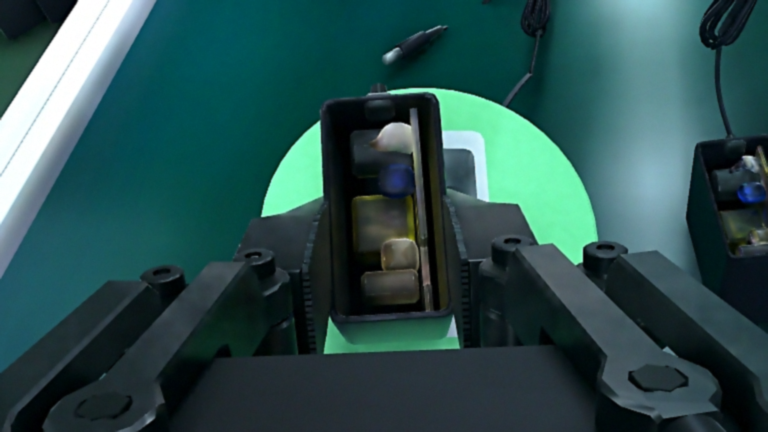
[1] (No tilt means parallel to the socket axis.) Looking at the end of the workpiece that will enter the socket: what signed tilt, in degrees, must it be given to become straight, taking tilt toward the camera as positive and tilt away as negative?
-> 11°
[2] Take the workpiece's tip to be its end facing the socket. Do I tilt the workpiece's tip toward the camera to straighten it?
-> Yes.
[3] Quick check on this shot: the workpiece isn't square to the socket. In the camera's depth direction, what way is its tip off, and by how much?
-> Away from the camera, 11°
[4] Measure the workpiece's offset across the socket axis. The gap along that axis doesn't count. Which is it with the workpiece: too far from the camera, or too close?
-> Too close to the camera, 14 mm.
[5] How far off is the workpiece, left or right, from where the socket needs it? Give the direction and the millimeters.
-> 9 mm left
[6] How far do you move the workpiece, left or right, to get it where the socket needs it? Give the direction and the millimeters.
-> 9 mm right
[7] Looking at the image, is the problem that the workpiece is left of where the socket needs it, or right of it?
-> It's left of it.
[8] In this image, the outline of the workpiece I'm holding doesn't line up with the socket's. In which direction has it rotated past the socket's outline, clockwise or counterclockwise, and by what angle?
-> Counterclockwise, 3°.
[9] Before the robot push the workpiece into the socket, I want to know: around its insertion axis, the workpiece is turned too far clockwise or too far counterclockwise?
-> Too far counterclockwise
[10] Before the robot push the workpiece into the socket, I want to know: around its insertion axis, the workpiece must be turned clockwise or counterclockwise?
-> Clockwise
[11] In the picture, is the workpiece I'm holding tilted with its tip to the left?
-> No
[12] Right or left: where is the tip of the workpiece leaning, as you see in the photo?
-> right
